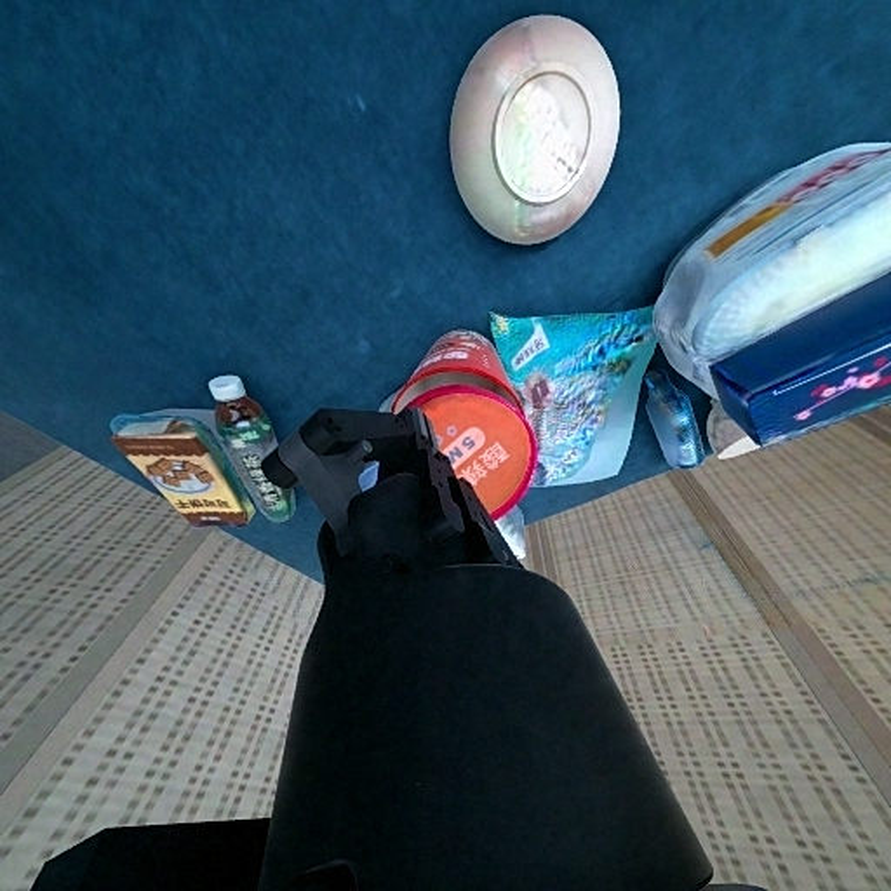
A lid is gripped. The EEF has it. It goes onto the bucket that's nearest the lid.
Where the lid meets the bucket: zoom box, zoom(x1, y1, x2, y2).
zoom(290, 310, 550, 570)
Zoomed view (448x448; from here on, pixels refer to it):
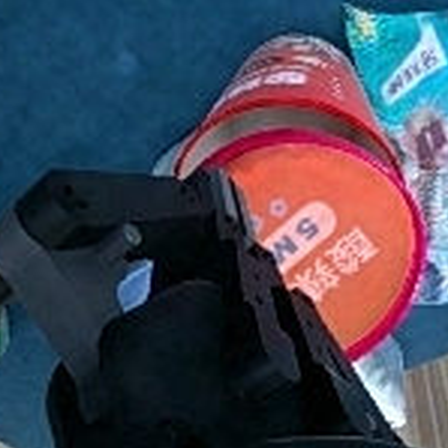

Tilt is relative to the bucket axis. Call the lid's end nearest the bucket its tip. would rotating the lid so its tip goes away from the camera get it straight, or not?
no

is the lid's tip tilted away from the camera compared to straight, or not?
yes

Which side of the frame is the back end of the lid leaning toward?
Right

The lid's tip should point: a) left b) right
b

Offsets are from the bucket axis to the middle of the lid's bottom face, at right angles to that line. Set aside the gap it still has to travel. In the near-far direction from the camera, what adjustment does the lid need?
Move it nearer the camera.

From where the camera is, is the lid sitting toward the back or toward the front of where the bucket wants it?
back
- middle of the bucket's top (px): [286, 211]
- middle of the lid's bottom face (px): [289, 257]
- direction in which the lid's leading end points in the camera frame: [-0.27, -0.46, 0.85]
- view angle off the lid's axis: 36 degrees
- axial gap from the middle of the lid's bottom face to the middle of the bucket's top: 23.1 mm
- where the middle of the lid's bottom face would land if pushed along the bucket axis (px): [291, 225]
